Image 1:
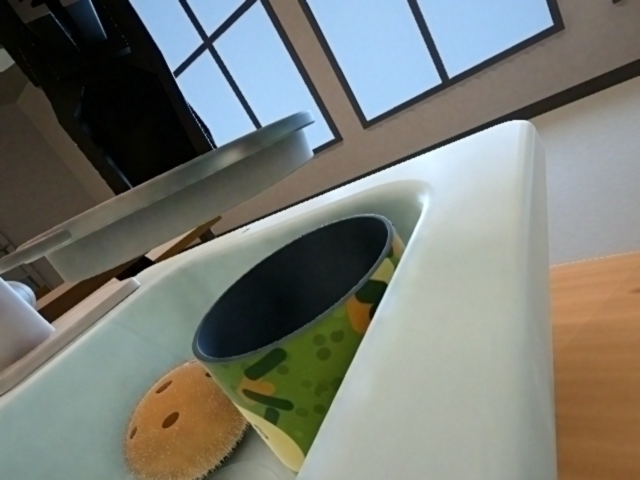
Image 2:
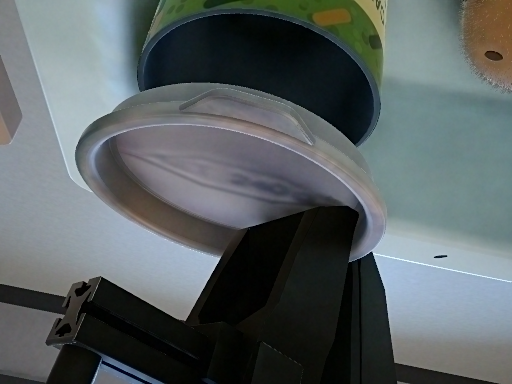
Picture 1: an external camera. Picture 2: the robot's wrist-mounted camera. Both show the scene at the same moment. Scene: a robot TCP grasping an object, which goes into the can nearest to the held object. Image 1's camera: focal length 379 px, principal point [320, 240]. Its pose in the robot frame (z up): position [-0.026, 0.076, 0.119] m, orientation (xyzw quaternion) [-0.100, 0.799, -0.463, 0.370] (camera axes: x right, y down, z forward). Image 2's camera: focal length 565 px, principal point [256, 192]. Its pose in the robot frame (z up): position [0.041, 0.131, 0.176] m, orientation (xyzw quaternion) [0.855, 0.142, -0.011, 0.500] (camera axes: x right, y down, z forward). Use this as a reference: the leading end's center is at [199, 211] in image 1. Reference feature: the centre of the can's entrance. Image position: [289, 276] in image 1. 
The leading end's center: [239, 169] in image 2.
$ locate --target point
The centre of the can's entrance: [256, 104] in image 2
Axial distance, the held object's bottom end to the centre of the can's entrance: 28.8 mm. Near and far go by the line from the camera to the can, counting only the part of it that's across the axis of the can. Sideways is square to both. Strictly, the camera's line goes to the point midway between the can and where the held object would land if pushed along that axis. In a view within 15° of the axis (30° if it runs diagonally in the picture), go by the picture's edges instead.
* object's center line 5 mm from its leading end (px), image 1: [188, 191]
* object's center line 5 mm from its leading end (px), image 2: [233, 190]
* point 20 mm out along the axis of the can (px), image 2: [243, 168]
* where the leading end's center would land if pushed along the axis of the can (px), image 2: [260, 70]
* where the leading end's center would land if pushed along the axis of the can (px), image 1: [267, 306]

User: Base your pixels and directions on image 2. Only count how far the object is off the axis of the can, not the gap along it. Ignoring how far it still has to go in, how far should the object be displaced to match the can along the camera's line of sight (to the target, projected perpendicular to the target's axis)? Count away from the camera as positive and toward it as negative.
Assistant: +13 mm

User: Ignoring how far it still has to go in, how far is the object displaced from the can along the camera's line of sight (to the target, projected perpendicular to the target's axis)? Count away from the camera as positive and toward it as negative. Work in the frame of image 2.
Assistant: -13 mm

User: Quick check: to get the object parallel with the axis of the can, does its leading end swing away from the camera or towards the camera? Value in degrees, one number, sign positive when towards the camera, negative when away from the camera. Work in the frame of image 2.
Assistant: -4

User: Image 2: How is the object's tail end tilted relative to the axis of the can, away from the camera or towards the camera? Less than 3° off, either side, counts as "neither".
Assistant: away

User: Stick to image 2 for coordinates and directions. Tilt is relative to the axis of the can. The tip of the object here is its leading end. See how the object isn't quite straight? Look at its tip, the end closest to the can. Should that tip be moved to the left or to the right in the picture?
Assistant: Left

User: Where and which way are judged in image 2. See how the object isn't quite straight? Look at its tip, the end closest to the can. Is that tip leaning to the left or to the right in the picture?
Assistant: Right

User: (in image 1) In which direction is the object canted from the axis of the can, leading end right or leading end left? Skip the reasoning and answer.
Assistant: left

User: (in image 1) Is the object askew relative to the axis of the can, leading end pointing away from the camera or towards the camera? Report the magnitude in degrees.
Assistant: 0°

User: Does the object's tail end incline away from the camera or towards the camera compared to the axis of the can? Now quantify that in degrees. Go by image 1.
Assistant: 0°
